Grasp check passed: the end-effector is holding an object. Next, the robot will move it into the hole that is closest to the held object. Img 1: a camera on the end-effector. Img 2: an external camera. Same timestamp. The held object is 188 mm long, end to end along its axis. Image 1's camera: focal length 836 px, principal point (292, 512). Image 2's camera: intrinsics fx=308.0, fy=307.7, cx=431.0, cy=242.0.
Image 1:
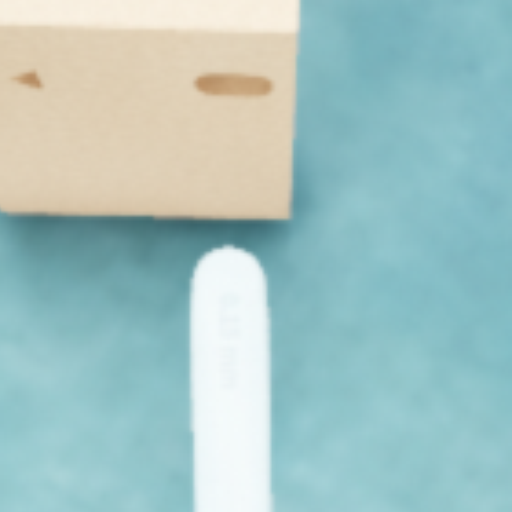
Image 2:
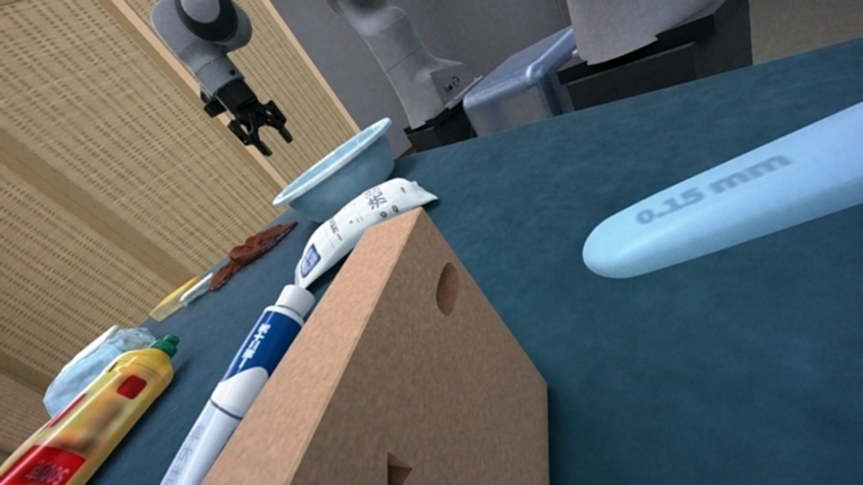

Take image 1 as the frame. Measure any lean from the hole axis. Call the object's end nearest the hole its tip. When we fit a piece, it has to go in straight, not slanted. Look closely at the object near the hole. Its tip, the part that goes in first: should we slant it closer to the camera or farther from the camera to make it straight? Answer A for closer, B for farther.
A
